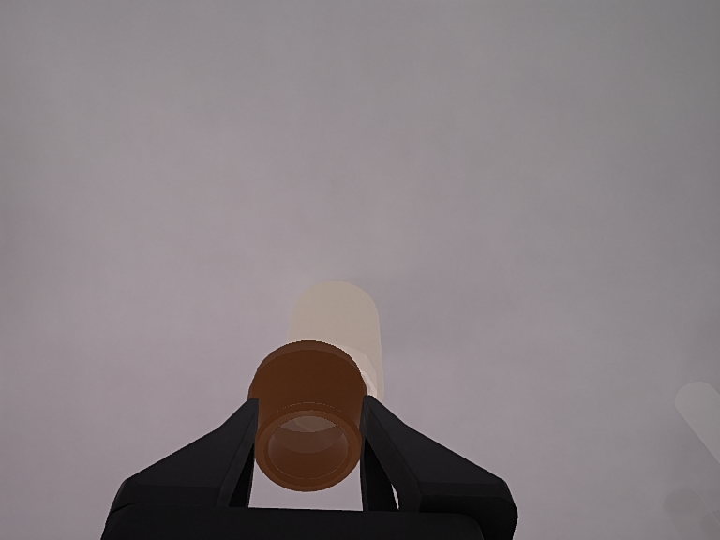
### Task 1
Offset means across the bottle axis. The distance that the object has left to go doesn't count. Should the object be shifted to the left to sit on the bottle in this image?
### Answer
No

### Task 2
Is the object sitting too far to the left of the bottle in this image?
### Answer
Yes

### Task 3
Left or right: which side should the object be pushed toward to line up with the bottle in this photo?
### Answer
right

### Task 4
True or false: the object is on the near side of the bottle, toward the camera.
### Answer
True

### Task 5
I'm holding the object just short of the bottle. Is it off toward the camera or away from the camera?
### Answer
It's off toward the camera.

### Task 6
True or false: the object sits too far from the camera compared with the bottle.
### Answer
False

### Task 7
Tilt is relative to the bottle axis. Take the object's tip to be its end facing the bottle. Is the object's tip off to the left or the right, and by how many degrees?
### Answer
The left, 4°

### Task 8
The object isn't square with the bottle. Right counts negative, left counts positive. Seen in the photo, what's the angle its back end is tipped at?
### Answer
-4°

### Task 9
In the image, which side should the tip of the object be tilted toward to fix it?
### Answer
Right
